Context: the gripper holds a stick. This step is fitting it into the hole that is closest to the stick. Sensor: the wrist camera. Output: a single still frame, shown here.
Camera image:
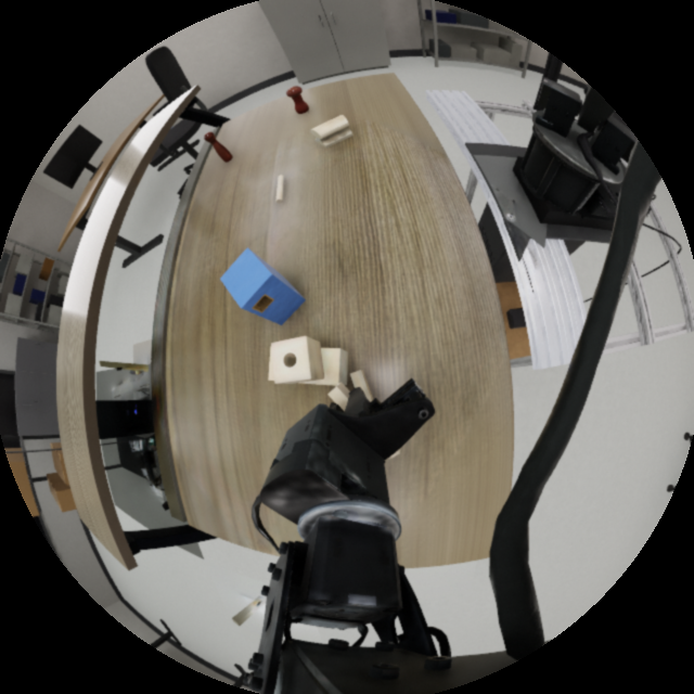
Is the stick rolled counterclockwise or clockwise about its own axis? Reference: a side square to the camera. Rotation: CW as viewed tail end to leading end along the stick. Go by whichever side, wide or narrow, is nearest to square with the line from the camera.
counterclockwise
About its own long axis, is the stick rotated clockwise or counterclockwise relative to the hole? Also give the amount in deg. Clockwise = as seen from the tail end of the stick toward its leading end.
Can't tell exactly from this view: probably between 3° clockwise and 34° counterclockwise. A closer look or another angle would help.
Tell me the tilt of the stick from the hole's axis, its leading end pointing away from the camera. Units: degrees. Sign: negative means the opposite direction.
-12
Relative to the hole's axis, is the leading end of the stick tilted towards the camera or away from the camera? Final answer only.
towards
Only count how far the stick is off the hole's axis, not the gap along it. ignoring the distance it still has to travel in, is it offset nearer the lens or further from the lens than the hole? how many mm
further from the lens, 7.1 mm
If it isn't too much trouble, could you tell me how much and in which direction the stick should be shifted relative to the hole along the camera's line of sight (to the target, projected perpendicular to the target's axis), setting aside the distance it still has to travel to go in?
7.1 mm toward the camera
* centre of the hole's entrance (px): [263, 303]
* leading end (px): [334, 387]
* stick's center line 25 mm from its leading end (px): [357, 412]
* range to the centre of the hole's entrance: 20.6 cm
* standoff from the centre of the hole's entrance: 88.6 mm
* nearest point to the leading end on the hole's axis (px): [333, 386]
